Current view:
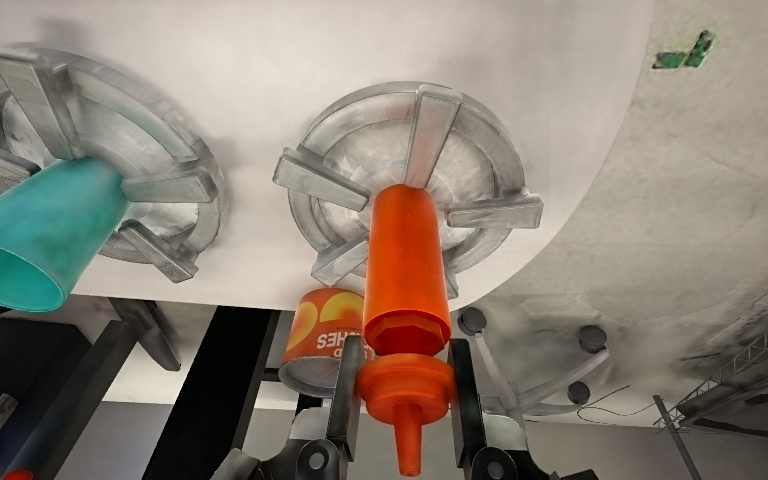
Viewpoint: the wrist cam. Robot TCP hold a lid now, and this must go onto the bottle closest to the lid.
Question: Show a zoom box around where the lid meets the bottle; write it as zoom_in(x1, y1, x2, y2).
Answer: zoom_in(260, 230, 510, 480)
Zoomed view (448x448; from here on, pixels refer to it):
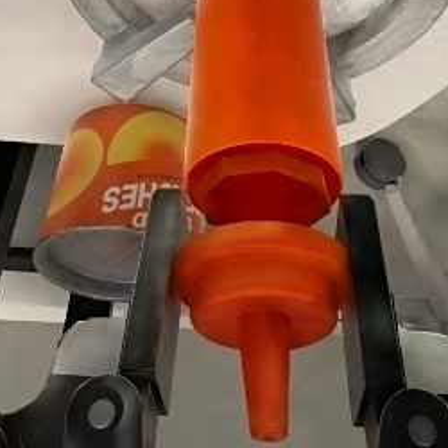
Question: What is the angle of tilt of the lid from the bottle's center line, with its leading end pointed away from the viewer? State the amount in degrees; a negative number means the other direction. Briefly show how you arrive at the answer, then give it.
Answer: If it were straight, the lid would be seen about 64° from end-on
It's seen about 65° from end-on
Its tail end leans 65 - 64 = 1° away from the viewer, so its leading end points toward the viewer
Answer: -1
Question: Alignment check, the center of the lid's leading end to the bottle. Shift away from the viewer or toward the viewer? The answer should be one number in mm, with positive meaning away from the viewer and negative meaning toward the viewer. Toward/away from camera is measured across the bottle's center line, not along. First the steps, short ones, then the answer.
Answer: Leading end at (262,263), bottle at (262,205)
Gap along the axis ≈ 12.9 mm
Pushed straight on, it lands at (262,205)
Its miss has a component of 0.8 px away from the viewer
Scale that way ≈ 2.44 px/mm
Offset = 0.8 / 2.44 = 0.3 mm
Answer: -0.3
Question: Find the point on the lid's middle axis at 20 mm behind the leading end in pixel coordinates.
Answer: (262,371)
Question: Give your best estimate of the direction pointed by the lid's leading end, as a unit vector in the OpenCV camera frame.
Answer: [0.04, -0.69, 0.72]
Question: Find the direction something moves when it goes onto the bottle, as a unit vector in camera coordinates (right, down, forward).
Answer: [0.04, -0.69, 0.73]
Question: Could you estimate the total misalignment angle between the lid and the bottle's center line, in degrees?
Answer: 1°
